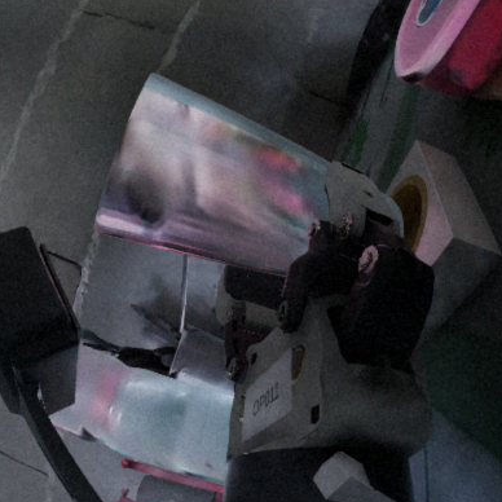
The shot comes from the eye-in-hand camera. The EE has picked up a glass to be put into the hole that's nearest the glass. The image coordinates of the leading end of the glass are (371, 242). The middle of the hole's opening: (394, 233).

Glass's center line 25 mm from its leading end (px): (333, 229)
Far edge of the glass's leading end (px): (347, 233)
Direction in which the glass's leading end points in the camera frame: [0.84, 0.30, 0.46]
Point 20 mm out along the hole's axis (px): (361, 221)
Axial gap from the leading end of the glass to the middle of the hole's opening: 12.2 mm
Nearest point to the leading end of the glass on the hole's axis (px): (374, 226)
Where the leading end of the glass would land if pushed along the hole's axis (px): (391, 249)

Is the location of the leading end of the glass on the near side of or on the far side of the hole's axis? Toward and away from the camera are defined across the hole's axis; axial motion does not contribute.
Near side

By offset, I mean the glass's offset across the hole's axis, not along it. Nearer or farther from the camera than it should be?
nearer

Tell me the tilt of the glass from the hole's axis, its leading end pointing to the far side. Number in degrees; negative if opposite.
+17

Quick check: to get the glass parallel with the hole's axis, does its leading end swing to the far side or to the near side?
Near side
